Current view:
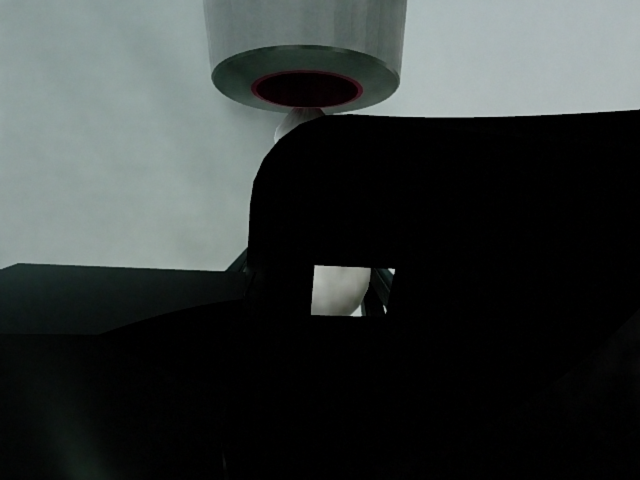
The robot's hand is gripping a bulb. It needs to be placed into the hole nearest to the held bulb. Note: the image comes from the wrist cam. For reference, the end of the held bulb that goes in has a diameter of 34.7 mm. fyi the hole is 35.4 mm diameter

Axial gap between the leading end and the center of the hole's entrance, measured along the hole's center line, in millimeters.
4 mm
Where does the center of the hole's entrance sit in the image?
(307, 93)
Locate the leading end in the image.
(306, 107)
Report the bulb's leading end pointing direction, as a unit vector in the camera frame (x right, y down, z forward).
[0.01, -0.86, -0.51]
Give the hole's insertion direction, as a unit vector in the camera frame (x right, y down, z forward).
[0.00, -0.96, -0.29]
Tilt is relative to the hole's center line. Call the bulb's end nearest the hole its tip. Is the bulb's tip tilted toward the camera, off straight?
Yes.
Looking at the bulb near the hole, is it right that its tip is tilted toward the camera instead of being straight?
Yes
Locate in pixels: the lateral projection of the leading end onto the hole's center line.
(307, 105)
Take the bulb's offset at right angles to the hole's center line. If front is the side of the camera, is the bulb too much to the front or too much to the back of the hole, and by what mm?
Too much to the back, 4 mm.
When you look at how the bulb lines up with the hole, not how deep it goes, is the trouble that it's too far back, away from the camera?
Yes
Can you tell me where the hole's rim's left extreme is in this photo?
(257, 92)
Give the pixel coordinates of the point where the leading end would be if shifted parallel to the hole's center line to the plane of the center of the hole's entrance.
(306, 97)
